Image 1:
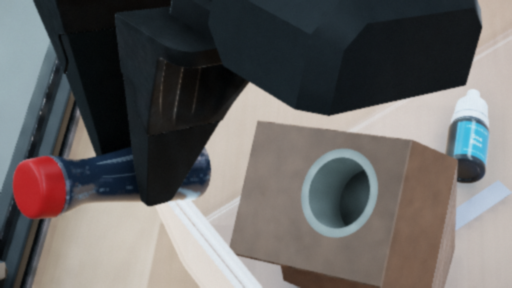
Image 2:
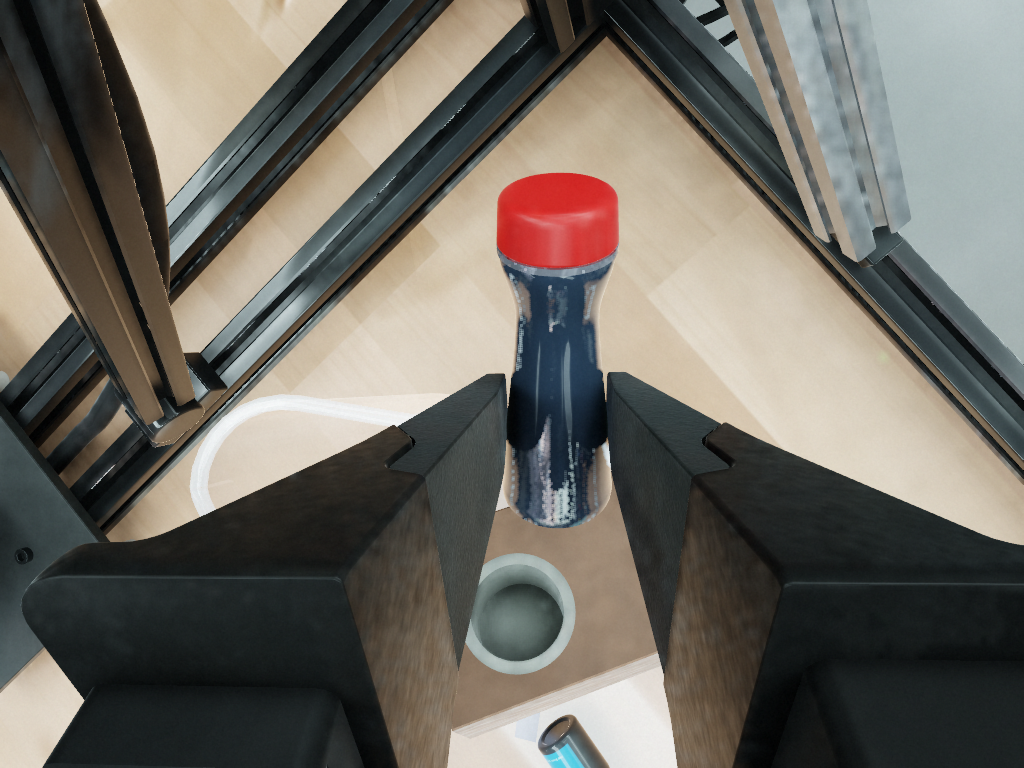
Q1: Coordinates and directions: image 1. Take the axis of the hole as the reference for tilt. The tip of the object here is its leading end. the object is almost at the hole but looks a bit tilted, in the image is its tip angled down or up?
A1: its tip is angled up.
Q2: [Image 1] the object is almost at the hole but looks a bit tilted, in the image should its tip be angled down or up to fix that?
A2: its tip should be angled down.
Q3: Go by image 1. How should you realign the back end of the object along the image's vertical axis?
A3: Tilt it up
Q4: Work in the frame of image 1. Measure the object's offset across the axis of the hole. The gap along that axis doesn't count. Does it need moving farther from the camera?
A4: No.
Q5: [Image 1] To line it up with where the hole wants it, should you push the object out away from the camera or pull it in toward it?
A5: Pull in
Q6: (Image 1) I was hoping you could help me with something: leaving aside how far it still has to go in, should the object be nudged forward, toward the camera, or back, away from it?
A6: forward
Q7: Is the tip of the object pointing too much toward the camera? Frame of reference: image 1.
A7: Yes
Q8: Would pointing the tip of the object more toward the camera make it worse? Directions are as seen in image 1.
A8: Yes
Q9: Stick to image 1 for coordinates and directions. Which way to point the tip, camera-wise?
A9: Away from the camera.
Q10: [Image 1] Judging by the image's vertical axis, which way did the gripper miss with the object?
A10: Down
